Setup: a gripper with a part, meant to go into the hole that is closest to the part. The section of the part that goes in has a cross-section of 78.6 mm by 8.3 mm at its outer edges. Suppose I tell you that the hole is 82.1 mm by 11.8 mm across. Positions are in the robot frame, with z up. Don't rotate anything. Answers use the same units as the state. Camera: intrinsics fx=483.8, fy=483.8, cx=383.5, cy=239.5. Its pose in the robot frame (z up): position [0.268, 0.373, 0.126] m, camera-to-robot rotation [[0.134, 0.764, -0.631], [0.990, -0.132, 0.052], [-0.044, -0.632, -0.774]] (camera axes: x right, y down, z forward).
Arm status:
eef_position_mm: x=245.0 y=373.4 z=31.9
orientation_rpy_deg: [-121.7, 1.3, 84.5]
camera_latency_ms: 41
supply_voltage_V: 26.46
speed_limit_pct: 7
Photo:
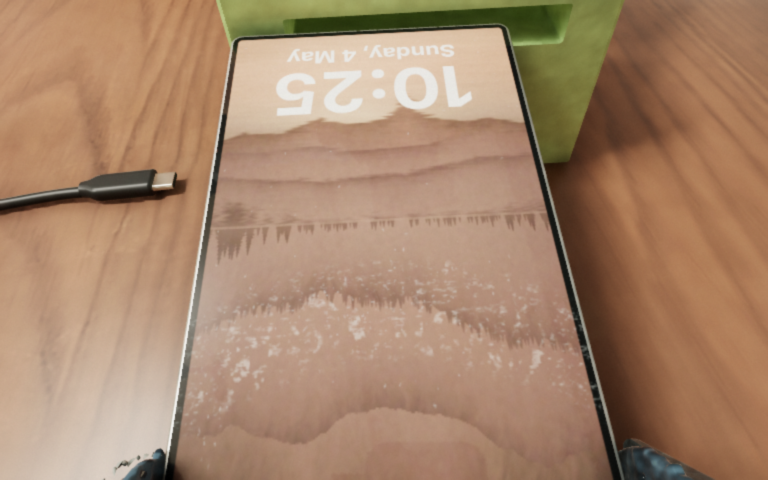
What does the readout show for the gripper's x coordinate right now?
245.0 mm
